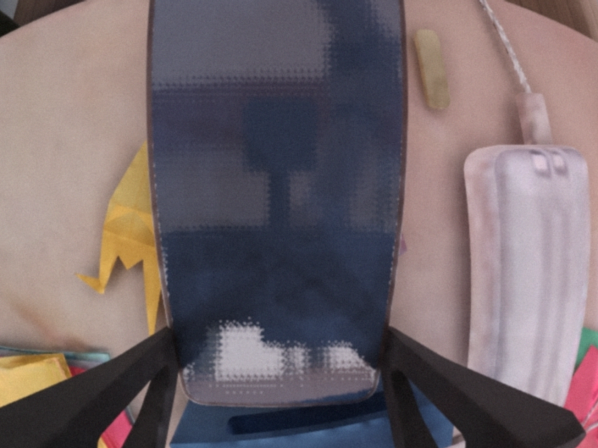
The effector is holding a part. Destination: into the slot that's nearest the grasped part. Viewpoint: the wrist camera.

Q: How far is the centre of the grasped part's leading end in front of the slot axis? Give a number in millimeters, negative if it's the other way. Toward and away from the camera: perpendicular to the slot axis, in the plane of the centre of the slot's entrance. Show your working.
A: Leading end at (279, 400), slot at (321, 413)
Gap along the axis ≈ 7.7 mm
Pushed straight in, it lands at (282, 414)
Its miss has a component of 6.6 px away from the viewer
Scale that way ≈ 1.44 px/mm
Offset = 6.6 / 1.44 = 4.6 mm
Answer: -4.6

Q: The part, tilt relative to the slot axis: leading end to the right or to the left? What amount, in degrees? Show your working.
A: Leading end at (279, 400)
50 mm back along its center line: (278, 293)
If it were straight, that would be at (253, 287)
The difference has a component of 23.7 px to the right
At about 2.91 px/mm, that's 23.7 / 2.91 = 8.1 mm
Its back end leans asin(8.1 / 50) = 9° that way, so its leading end points to the left
Answer: left, 9 deg

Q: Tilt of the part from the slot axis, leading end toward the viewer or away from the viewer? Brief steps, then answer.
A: If it were straight, the part would be seen about 54° from end-on
It's seen about 44° from end-on
Its back end leans 54 - 44 = 10° toward the viewer, so its leading end points away from the viewer
Answer: away

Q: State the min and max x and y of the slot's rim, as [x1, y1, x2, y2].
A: [224, 383, 420, 435]

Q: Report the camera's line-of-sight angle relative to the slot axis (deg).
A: 51 deg
